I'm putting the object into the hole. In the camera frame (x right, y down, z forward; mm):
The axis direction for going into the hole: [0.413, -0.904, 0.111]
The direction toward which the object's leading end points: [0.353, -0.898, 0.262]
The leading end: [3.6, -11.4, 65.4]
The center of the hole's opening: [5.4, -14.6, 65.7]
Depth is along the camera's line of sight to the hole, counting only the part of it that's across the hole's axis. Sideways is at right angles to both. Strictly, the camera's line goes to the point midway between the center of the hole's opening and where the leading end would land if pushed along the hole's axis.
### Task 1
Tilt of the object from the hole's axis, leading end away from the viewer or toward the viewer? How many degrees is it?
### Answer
Away, 9 deg
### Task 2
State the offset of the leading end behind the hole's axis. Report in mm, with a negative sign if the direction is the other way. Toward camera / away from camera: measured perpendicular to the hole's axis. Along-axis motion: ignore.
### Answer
0.2
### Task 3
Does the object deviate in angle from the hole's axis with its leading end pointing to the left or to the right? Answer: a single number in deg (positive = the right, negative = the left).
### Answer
-3
